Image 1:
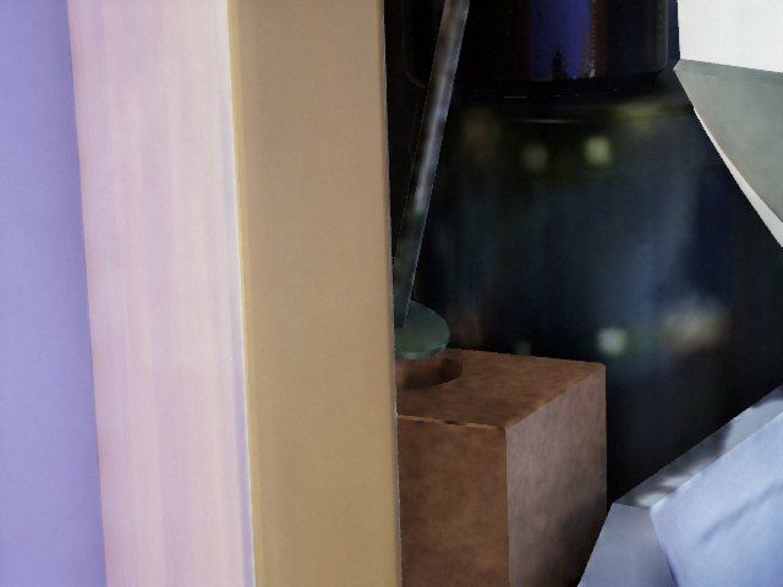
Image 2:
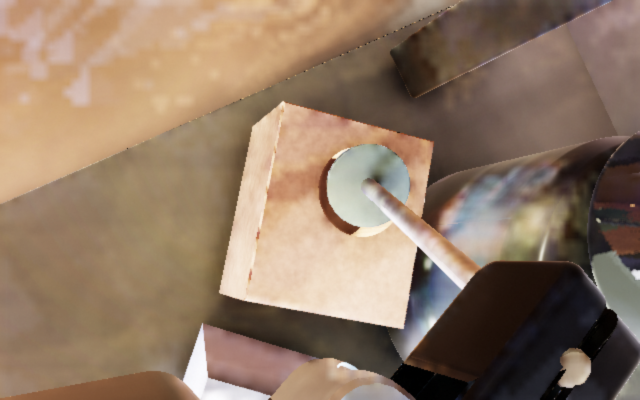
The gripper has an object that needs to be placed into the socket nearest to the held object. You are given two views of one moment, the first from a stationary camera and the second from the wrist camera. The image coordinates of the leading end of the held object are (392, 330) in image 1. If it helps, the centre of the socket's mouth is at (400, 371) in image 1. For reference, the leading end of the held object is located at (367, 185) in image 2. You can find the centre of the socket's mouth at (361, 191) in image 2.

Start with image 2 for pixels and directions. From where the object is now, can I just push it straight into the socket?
Not yet. Tilt the object's tail end 13° up in the image and 14° farther from the camera, pivoting on its leading end. Move the object 1 mm down in the image and 2 mm farther from the camera. Then slide it straight in.
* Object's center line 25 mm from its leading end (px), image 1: (411, 232)
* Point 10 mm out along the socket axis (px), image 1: (398, 328)
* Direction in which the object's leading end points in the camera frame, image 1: [-0.17, 0.87, 0.47]
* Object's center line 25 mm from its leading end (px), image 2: (385, 201)
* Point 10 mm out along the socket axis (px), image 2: (373, 188)
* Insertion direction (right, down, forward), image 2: [-0.31, 0.08, 0.95]
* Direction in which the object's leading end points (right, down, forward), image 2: [-0.12, -0.19, 0.97]
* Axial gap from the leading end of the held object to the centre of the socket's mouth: 10 mm
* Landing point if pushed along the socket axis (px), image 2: (355, 188)
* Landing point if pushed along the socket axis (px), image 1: (393, 373)
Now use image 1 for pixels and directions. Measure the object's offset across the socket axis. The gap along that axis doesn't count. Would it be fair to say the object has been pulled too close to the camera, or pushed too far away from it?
pulled
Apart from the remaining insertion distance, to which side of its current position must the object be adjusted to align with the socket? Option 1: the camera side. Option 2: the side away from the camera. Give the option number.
2
